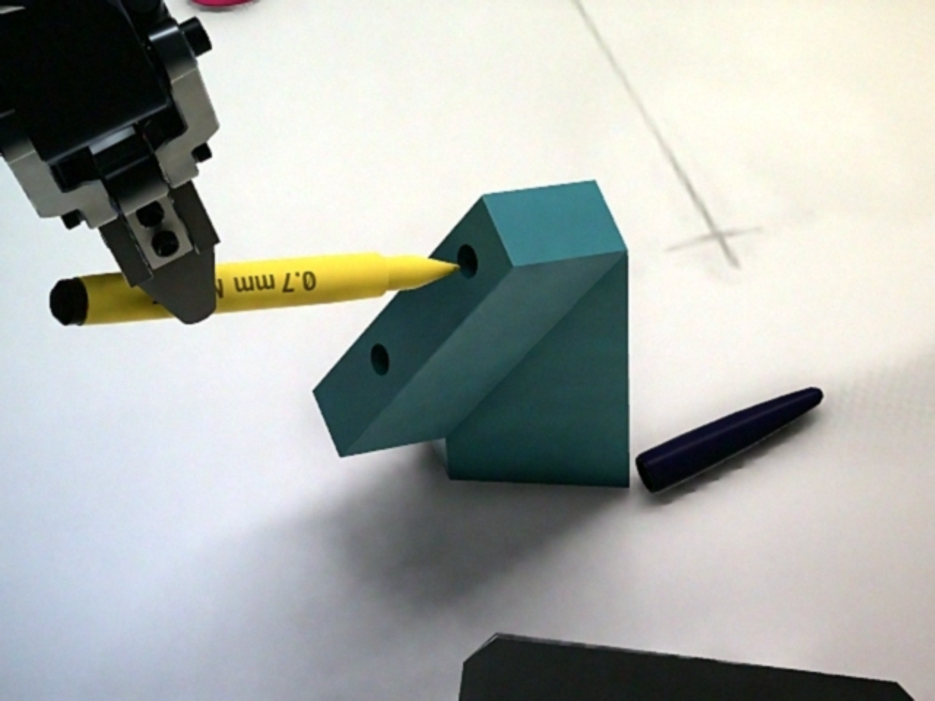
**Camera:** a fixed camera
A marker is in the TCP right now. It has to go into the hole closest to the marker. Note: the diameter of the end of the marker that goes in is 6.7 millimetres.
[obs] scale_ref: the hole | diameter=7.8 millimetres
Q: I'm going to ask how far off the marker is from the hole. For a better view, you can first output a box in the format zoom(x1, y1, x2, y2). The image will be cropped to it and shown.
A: zoom(300, 180, 490, 370)
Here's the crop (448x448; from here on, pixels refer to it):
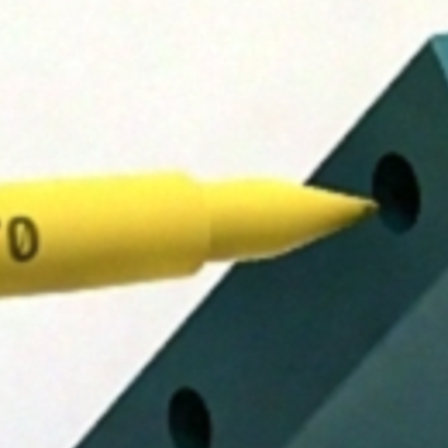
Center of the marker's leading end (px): (377, 207)
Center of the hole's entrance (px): (396, 193)
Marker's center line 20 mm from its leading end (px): (200, 223)
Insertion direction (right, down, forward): [0.81, -0.14, 0.57]
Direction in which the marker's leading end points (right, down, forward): [0.83, -0.09, 0.55]
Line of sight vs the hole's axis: 55 degrees
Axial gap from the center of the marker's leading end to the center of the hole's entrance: 1 mm
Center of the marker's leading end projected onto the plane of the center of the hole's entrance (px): (390, 205)

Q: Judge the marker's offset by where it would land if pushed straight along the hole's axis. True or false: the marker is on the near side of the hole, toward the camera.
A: False

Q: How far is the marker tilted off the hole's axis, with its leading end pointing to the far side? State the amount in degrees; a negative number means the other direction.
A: -1
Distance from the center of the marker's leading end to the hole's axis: 2 mm
